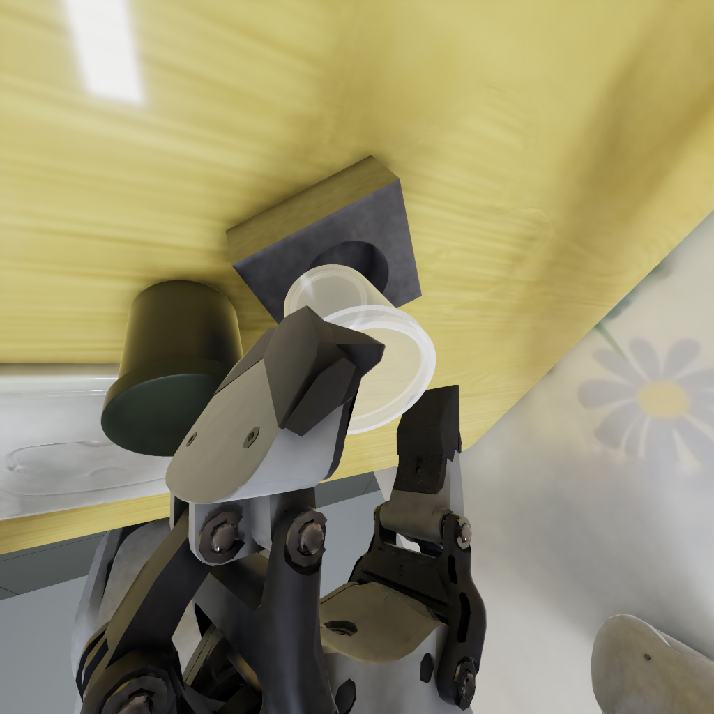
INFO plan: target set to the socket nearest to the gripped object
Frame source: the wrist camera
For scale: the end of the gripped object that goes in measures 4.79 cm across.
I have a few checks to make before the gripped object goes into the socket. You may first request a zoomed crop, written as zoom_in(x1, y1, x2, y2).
zoom_in(150, 190, 400, 440)
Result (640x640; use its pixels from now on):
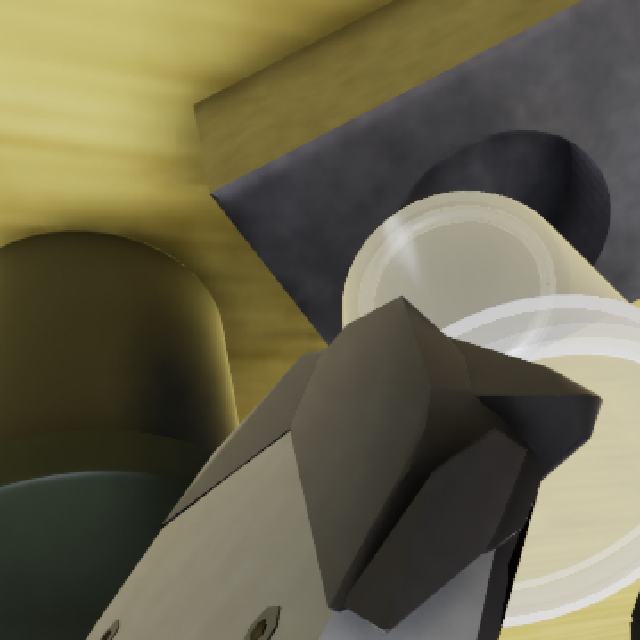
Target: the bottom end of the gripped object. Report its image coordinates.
[458, 295]
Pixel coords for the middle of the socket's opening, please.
[504, 241]
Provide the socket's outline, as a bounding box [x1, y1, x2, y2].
[390, 130, 610, 332]
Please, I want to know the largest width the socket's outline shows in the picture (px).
235
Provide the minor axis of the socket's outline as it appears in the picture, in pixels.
186
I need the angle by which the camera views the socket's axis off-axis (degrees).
39
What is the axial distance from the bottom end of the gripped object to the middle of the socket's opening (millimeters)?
14.9
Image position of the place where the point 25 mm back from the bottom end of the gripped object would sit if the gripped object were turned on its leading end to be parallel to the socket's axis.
[499, 382]
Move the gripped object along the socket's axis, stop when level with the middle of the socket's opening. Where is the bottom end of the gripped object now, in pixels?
[437, 251]
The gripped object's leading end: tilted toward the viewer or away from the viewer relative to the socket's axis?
away
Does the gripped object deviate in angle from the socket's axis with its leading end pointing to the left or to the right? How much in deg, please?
0°
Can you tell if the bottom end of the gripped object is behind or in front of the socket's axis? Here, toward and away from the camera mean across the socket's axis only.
in front
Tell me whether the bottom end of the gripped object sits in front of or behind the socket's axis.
in front
